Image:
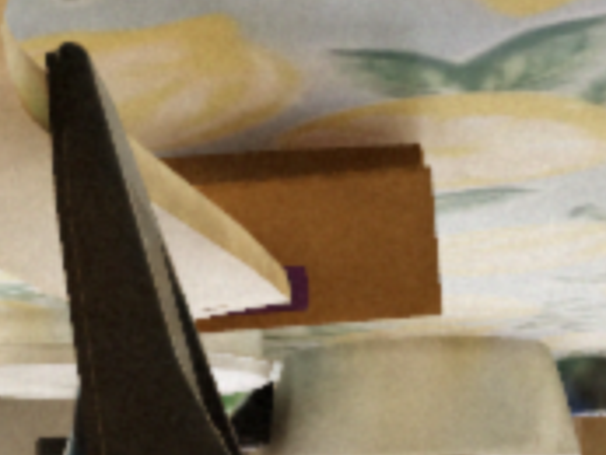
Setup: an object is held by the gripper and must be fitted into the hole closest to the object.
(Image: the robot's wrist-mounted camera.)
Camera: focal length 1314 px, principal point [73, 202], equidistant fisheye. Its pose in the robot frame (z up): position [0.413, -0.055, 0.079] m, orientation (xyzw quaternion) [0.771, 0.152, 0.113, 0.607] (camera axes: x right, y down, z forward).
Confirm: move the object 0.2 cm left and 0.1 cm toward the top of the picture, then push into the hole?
Not yet. Swing the object's rear end 4° right and 6° toward the bottom of the picture, pivoting on its leading end. Turn it 7° clockwise, as seen from its rear end. Then make that move, and push it straight in.
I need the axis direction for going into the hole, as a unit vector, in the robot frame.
[0.55, -0.81, -0.20]
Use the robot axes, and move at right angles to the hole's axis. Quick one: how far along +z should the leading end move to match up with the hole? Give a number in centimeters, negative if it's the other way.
-0.1
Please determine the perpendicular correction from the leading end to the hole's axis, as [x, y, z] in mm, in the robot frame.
[-1.4, -0.8, -0.9]
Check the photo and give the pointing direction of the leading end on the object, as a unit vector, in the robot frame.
[0.61, -0.79, -0.09]
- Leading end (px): [225, 297]
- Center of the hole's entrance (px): [220, 292]
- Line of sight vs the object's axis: 10°
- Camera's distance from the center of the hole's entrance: 25.8 cm
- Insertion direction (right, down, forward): [0.21, 0.04, 0.98]
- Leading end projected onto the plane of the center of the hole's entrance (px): [228, 296]
